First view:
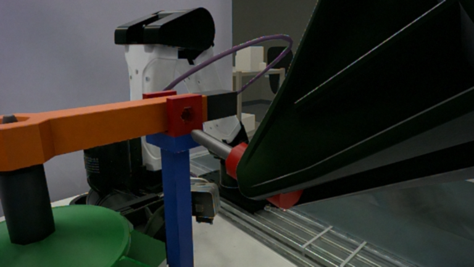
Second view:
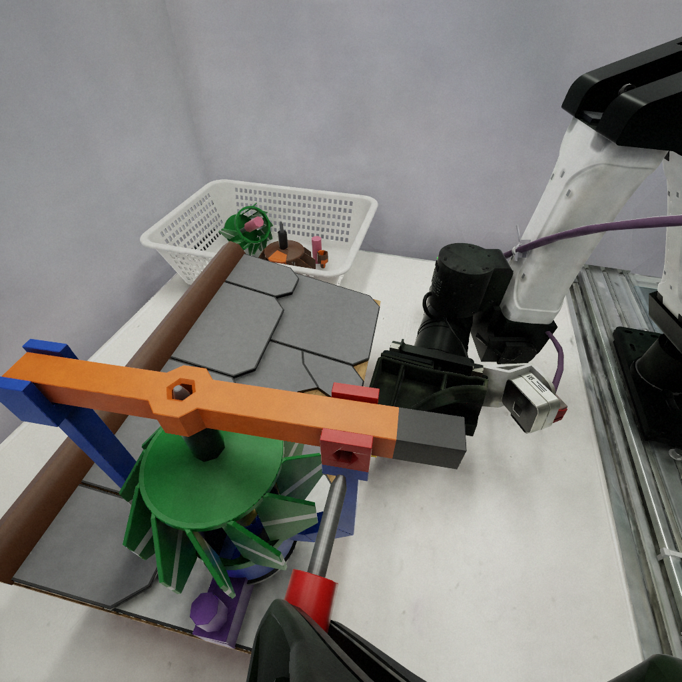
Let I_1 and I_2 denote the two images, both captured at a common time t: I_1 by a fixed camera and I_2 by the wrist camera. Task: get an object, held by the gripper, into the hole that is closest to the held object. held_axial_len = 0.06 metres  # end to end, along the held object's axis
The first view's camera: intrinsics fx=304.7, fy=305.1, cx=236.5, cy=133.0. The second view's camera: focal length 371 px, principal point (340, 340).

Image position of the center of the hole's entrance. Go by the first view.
(188, 115)

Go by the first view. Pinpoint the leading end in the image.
(193, 132)

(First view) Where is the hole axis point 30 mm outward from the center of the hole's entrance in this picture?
(234, 126)

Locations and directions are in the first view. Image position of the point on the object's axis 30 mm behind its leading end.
(235, 157)

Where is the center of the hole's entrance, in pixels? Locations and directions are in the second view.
(345, 456)

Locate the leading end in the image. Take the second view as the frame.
(341, 475)

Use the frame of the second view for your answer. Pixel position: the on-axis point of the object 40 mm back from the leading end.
(308, 606)

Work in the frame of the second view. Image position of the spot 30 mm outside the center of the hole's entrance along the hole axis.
(328, 548)

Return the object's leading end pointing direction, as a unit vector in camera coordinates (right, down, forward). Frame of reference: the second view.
[0.25, -0.78, 0.56]

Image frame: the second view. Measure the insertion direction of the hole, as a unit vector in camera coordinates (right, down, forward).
[0.18, -0.70, 0.69]

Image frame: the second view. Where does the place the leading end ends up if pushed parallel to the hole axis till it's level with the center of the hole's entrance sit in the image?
(343, 466)

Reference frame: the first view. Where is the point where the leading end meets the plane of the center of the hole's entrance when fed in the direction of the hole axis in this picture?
(188, 131)

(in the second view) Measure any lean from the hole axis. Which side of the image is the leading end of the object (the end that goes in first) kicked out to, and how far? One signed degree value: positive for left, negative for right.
-3.9°

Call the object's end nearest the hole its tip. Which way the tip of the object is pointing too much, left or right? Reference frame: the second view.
It points too much to the right.

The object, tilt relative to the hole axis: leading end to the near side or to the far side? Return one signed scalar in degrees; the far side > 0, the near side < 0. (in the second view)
-8.7

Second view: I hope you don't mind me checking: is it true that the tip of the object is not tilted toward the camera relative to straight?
No

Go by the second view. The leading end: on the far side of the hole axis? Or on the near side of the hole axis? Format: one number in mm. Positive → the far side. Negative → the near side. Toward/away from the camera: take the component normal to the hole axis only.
+7.8

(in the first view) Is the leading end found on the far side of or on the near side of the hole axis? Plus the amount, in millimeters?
far side, 2.3 mm

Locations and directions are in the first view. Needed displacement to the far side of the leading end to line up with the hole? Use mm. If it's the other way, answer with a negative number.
-2.3
